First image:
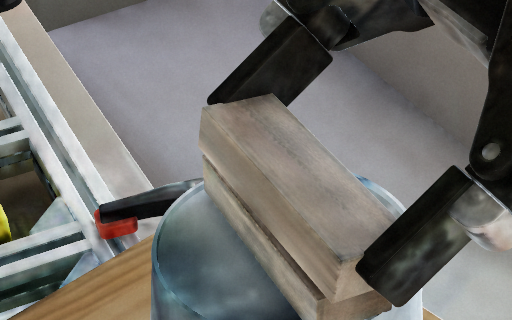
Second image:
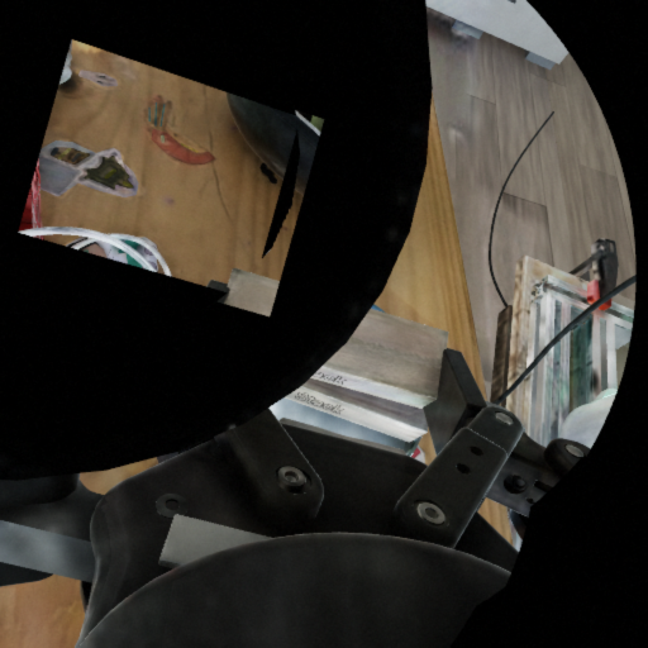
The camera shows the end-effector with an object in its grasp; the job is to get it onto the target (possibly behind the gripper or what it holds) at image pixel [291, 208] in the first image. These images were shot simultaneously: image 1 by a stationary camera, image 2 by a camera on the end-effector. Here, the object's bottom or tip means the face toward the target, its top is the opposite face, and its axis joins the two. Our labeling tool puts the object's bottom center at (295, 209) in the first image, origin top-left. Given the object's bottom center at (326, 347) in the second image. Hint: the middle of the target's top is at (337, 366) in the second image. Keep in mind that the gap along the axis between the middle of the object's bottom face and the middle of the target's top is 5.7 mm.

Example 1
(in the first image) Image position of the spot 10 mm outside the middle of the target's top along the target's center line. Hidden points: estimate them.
(291, 182)

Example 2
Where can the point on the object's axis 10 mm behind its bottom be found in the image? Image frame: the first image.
(300, 181)

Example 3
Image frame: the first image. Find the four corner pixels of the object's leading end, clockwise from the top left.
(196, 146), (265, 130), (407, 279), (331, 305)

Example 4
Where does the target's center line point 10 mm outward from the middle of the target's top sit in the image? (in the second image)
(347, 355)

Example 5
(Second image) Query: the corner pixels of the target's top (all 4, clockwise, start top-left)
(247, 298), (438, 371), (428, 434), (224, 359)

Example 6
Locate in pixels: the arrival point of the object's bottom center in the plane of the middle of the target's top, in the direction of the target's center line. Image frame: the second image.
(321, 353)

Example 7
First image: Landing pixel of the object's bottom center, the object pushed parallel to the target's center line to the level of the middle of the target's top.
(295, 224)

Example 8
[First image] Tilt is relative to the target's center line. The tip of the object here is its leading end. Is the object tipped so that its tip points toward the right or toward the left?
Its tip points toward the left.

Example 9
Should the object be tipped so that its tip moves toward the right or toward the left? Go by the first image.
Its tip should move toward the right.

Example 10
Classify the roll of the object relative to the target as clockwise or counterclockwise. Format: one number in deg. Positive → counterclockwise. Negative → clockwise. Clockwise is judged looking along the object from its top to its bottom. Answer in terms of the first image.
4

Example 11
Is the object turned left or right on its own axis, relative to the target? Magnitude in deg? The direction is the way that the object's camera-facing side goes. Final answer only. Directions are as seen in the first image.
4 degrees right

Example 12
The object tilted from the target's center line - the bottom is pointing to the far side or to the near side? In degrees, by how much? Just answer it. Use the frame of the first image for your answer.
1 degree to the near side

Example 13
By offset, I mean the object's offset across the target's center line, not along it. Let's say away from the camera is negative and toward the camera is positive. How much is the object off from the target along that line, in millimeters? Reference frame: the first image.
+7.1 mm
